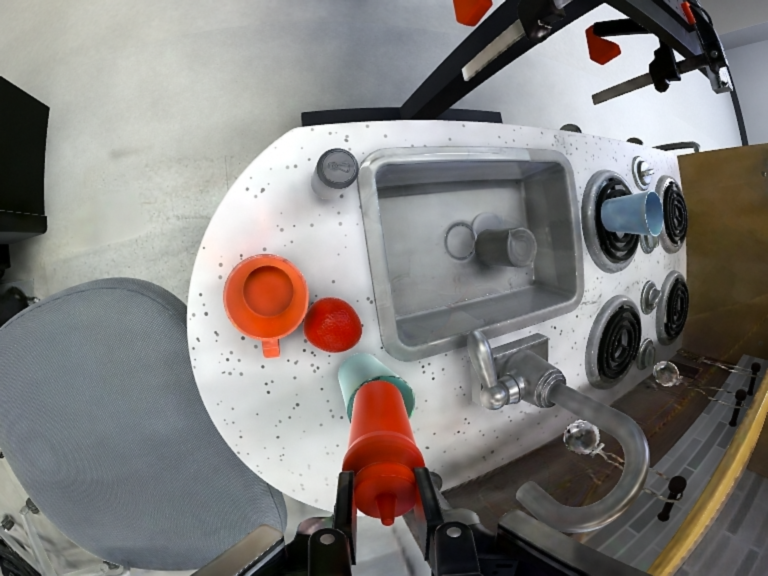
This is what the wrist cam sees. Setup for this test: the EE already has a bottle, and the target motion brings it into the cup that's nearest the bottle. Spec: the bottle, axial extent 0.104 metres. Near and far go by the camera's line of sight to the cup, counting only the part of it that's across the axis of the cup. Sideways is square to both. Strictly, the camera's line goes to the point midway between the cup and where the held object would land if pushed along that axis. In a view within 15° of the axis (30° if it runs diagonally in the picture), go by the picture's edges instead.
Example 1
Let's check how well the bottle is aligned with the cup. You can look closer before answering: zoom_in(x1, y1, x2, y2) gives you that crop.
zoom_in(270, 270, 510, 510)
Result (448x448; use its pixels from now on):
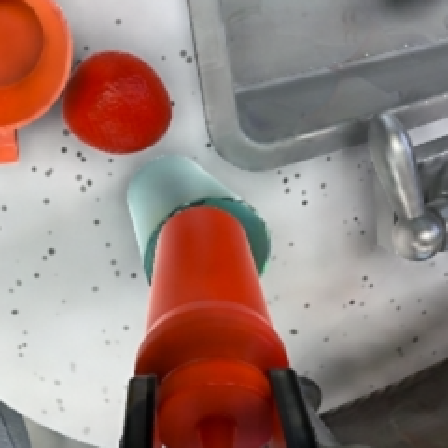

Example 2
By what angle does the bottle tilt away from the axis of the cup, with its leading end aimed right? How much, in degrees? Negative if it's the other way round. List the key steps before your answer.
Leading end at [202, 245]
50 mm back along its center line: [208, 327]
If it were straight, that would be at [253, 319]
The difference has a component of 41.0 px left
At about 3.65 px/mm, that's 41.0 / 3.65 = 11.2 mm
Its rear end leans asin(11.2 / 50) = 13° that way, so its leading end points right
=> 13

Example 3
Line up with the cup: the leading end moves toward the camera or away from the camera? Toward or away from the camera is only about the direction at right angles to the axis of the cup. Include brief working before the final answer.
Leading end at [202, 245], cup at [209, 256]
Gap along the axis ≈ 8.7 mm
Pushed straight in, it lands at [195, 235]
Its miss has a component of 25.9 px toward the camera
Scale that way ≈ 2.37 px/mm
Offset = 25.9 / 2.37 = 10.9 mm
=> away
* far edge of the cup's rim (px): [237, 298]
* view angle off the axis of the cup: 32°
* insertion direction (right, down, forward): [-0.29, -0.11, 0.95]
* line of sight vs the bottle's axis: 27°
